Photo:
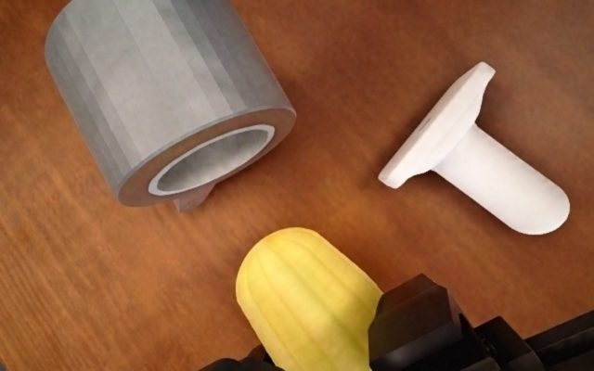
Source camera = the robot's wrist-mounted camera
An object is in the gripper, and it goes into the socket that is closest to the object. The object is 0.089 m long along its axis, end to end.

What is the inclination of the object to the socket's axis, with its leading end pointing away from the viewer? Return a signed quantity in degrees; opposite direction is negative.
-3
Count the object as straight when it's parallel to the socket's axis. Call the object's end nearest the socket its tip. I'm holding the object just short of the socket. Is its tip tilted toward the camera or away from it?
Toward the camera.
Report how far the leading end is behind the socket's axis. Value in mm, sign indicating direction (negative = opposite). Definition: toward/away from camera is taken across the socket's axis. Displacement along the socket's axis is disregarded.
-1
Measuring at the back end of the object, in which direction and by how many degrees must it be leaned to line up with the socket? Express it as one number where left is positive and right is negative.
+10°
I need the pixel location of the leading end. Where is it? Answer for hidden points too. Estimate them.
[259, 241]
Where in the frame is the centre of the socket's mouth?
[216, 162]
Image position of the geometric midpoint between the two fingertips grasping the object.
[352, 335]
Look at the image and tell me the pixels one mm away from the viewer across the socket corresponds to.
0.9
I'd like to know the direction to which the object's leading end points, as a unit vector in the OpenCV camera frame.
[-0.62, -0.78, -0.02]
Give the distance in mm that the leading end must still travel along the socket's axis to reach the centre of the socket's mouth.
26 mm
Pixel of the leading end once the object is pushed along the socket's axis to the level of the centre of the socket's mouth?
[216, 161]
